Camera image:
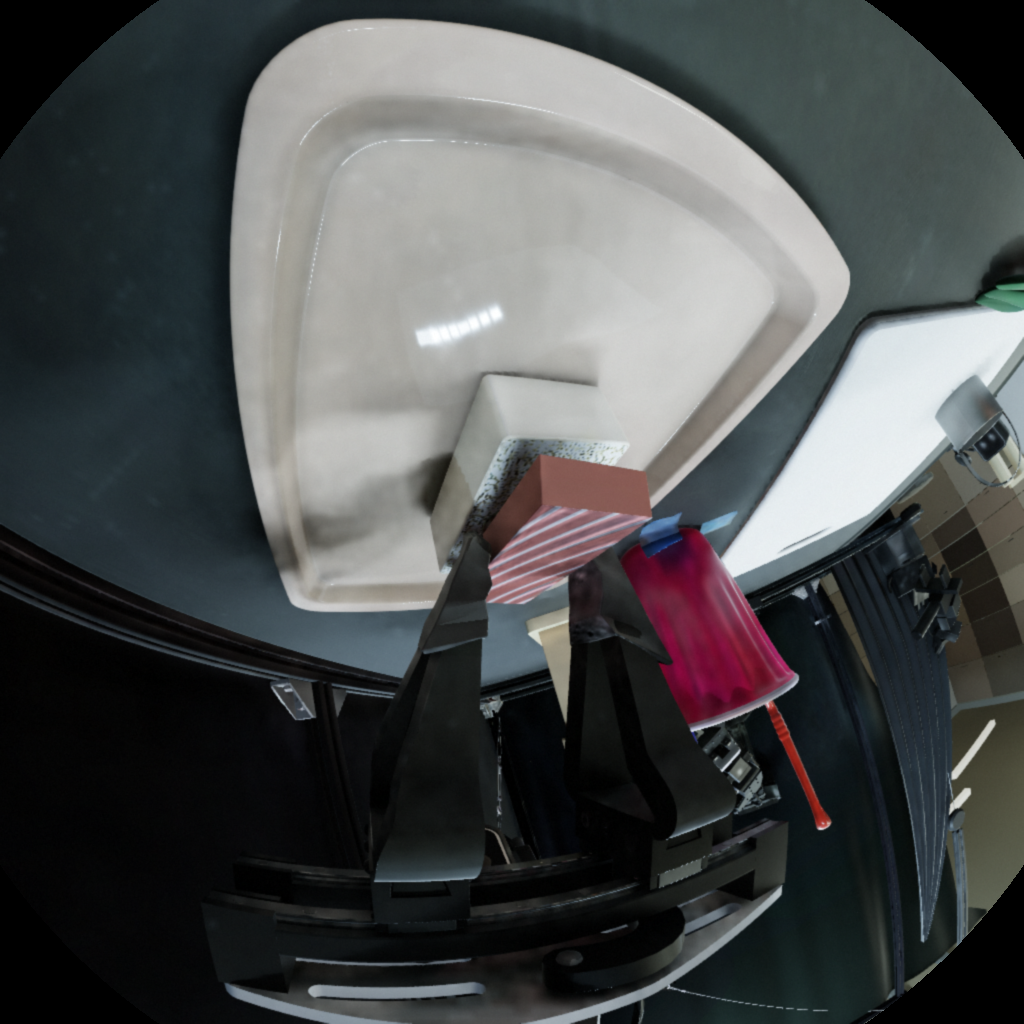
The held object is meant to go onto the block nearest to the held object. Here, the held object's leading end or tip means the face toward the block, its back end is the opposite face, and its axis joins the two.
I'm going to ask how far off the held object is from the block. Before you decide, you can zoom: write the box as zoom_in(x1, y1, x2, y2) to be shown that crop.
zoom_in(320, 340, 680, 700)
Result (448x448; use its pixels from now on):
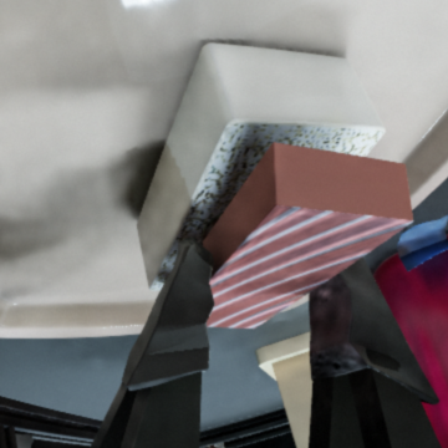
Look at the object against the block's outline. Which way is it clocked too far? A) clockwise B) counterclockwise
B
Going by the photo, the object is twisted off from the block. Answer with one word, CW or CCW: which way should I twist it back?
CW
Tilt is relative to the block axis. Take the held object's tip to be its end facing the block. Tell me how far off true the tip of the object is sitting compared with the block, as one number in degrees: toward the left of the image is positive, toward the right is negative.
-13°
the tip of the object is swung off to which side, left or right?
right
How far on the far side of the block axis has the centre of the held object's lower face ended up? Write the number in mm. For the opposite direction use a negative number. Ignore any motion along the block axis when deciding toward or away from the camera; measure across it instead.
-7.7
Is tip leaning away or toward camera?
toward
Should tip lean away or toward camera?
away
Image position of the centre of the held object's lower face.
(259, 241)
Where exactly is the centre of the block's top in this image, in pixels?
(251, 226)
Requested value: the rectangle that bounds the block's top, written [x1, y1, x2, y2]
[145, 123, 392, 295]
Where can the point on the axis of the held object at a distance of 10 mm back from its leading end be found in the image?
(261, 285)
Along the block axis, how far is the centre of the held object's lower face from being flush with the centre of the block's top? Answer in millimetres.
7.9 mm
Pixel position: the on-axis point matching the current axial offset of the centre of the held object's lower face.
(260, 255)
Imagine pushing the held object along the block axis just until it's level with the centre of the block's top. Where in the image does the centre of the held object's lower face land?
(250, 211)
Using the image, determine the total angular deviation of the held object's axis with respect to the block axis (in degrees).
14°
